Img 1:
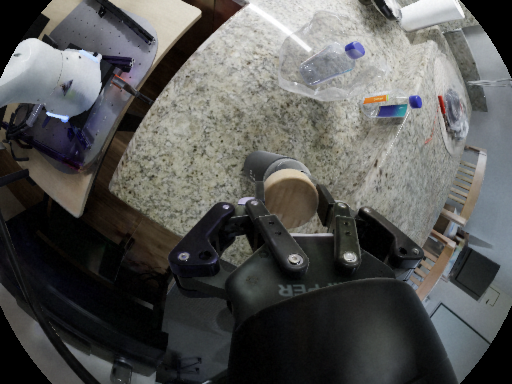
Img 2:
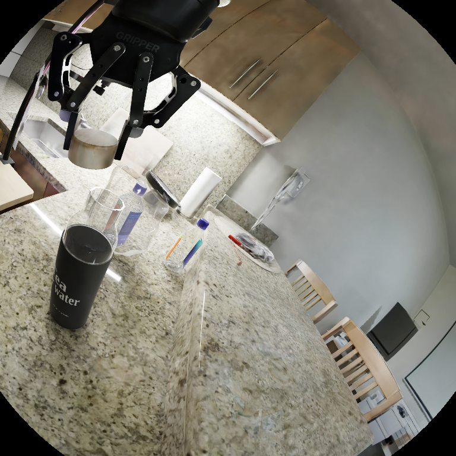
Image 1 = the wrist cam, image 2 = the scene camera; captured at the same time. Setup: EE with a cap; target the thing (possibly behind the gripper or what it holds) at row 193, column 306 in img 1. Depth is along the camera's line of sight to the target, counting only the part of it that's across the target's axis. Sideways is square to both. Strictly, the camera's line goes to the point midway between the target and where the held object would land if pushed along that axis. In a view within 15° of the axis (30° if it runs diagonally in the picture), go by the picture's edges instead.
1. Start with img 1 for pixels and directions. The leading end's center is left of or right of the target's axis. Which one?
left
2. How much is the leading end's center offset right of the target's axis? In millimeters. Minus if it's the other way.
-35.8
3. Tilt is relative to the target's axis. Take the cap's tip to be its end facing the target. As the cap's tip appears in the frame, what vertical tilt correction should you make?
Tip tilted down
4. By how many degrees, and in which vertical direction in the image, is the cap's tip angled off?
7° up
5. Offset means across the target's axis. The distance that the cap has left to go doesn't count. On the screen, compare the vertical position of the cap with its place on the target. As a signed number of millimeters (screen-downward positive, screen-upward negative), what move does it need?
+10.2 mm
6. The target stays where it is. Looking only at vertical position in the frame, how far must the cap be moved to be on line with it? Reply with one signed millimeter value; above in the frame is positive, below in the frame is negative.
-10.2 mm
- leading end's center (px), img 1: (287,193)
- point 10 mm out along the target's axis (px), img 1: (310,196)
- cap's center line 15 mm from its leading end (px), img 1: (289,200)
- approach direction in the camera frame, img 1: [-0.22, -0.26, 0.94]
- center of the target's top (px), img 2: (107,198)
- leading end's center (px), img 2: (90,157)
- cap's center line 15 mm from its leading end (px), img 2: (94,144)
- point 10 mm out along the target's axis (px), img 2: (111,190)
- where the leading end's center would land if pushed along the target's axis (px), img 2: (79,182)
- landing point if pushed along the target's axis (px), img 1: (277,186)
